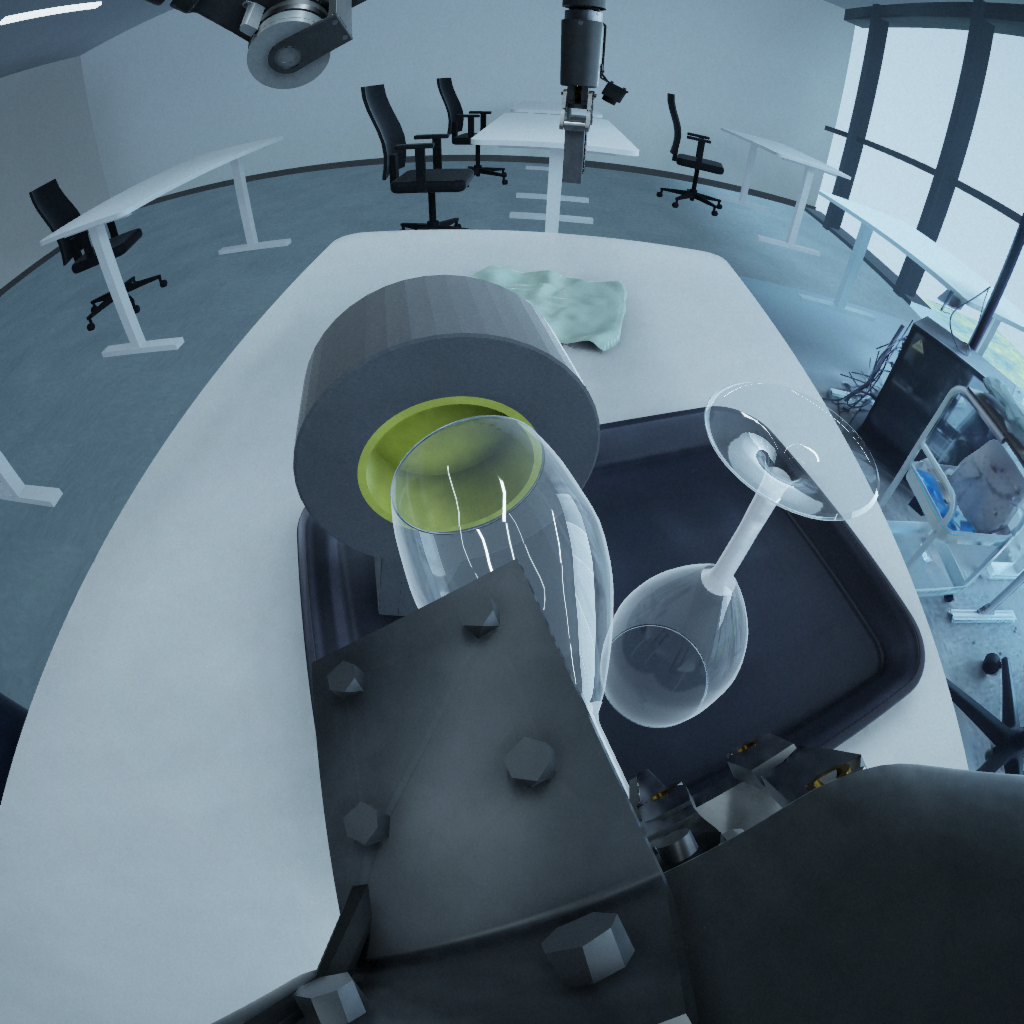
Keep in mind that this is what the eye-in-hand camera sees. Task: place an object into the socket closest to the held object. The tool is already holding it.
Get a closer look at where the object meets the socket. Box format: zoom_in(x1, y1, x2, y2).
zoom_in(260, 270, 630, 640)
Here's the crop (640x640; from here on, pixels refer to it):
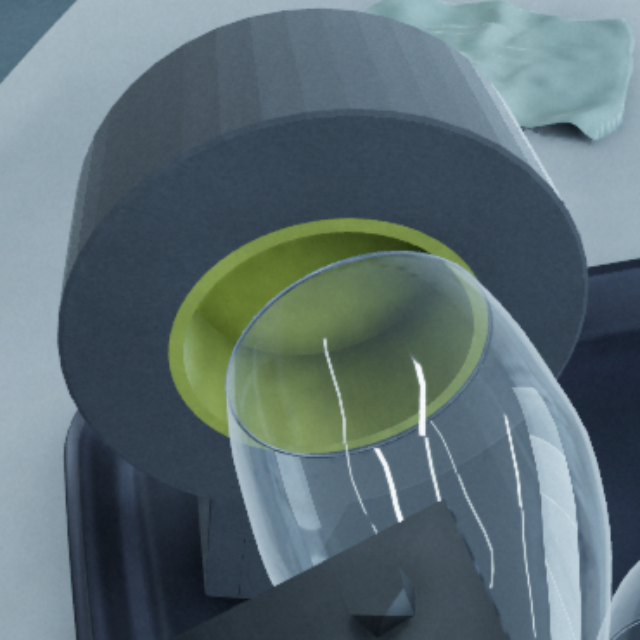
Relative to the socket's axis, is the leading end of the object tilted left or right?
Left
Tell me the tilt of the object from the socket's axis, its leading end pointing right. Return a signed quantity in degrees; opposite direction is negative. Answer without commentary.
-8
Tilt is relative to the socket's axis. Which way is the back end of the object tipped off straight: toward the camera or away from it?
The back end is tipped away from the camera.
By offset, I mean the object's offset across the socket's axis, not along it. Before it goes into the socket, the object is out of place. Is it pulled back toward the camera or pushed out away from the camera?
Pulled back
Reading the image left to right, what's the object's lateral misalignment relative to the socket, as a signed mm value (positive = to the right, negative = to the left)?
+7.3 mm
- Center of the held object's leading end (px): (362, 362)
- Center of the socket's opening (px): (331, 350)
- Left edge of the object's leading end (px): (229, 408)
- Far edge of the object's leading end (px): (378, 444)
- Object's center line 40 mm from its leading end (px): (418, 485)
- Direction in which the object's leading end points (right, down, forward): [-0.36, -0.73, 0.58]
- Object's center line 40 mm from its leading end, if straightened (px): (393, 489)
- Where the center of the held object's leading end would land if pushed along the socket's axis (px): (356, 334)
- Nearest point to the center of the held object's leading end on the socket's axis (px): (336, 379)
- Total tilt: 9 degrees
